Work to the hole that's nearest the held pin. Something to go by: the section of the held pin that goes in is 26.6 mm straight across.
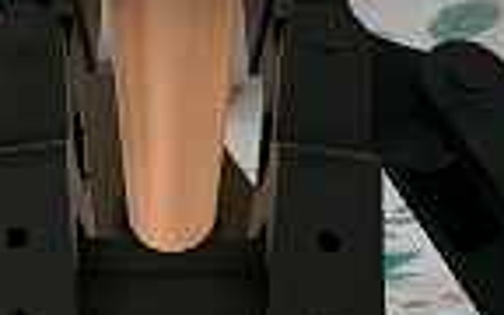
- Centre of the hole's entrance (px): (166, 218)
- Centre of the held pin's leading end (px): (171, 212)
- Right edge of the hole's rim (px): (213, 213)
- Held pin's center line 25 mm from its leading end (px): (171, 165)
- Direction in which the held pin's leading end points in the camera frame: [0.02, 0.67, 0.74]
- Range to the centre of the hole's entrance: 20.1 cm
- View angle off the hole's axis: 23 deg

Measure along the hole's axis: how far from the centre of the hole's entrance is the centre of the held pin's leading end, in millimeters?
Hard to tell from this far: probably 0 to 18 mm. A closer look would help.
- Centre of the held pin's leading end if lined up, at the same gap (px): (165, 213)
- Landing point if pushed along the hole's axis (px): (172, 218)

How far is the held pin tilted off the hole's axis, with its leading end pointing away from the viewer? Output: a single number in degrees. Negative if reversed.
-7

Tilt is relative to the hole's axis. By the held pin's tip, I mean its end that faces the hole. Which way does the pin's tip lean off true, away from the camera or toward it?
Toward

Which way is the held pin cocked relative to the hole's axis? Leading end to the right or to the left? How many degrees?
3 deg left

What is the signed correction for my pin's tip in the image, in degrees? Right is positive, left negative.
3°
